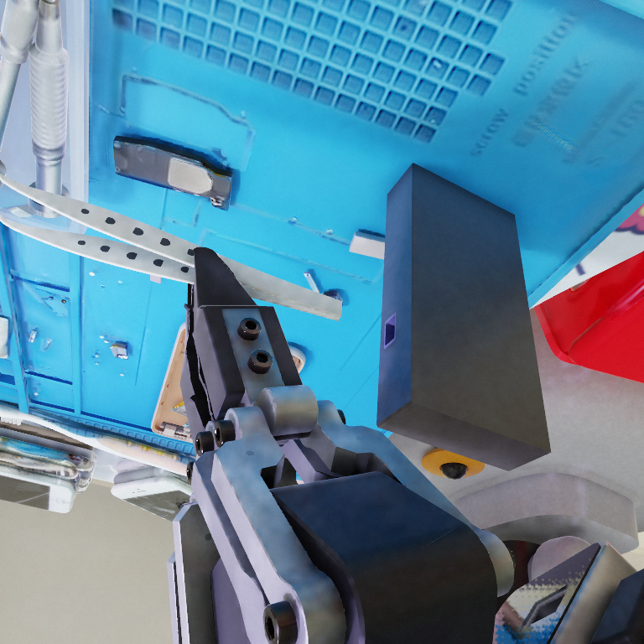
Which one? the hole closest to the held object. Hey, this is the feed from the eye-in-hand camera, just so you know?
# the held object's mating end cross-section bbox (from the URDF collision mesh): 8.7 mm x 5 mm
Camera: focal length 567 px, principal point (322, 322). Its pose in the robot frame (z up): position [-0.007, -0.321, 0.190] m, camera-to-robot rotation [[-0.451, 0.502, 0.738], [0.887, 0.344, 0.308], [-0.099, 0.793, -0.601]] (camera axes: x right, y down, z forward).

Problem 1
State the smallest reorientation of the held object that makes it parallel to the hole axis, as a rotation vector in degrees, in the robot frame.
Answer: [-1, 0, -7]

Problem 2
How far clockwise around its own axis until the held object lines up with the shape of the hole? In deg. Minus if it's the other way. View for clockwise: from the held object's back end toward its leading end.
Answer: 10

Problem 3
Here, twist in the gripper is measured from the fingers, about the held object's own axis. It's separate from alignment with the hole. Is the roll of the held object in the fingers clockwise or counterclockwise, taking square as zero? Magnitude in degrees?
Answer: Counterclockwise, 1 deg

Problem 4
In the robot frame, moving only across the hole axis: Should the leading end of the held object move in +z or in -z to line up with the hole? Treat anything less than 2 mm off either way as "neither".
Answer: neither

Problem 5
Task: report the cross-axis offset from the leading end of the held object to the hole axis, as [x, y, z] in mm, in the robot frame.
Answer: [0.0, 0.0, -0.2]

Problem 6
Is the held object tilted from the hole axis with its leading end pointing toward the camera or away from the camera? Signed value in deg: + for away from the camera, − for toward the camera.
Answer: -7

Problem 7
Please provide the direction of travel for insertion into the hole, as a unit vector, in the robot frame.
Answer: [0.00, 1.00, 0.00]
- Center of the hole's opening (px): (390, 330)
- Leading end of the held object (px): (340, 311)
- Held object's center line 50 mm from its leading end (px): (187, 261)
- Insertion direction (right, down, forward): [0.89, 0.34, 0.31]
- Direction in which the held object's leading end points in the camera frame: [0.94, 0.30, 0.19]
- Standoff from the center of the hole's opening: 19 mm
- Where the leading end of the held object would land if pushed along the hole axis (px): (390, 331)
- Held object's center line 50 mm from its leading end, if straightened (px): (190, 251)
